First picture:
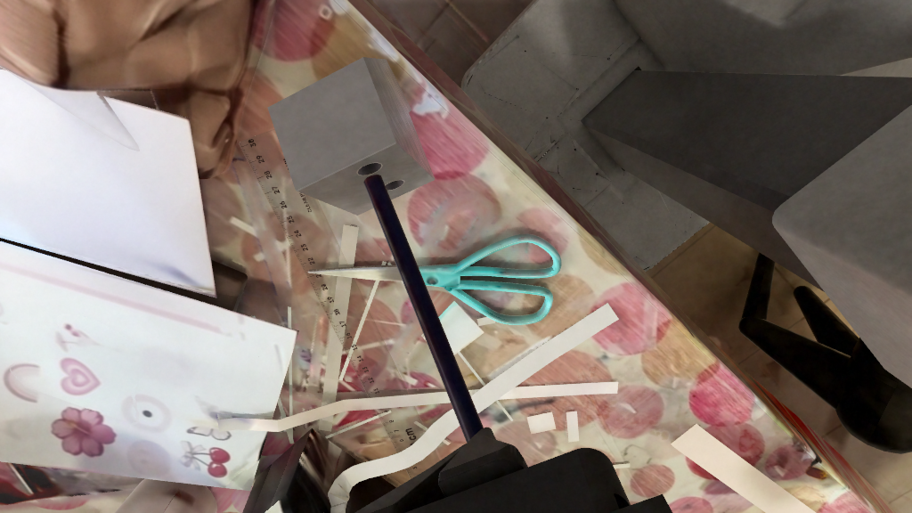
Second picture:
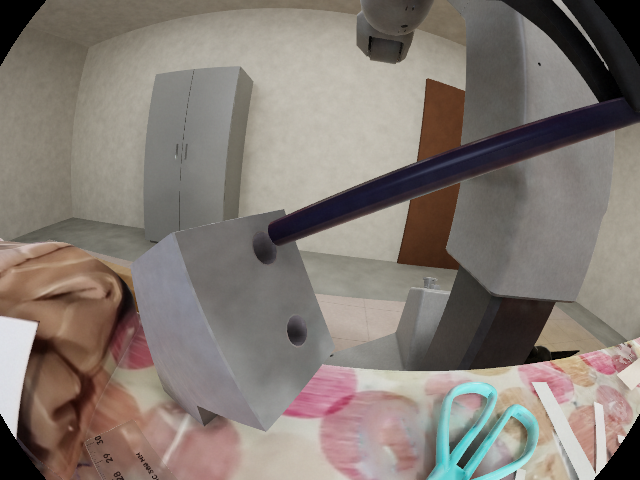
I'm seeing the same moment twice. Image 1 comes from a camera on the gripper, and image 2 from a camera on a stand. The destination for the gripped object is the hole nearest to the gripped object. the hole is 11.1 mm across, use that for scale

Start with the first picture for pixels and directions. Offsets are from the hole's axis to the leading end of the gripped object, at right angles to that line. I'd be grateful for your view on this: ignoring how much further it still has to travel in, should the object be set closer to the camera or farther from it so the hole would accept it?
farther

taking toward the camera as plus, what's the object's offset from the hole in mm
+3.1 mm
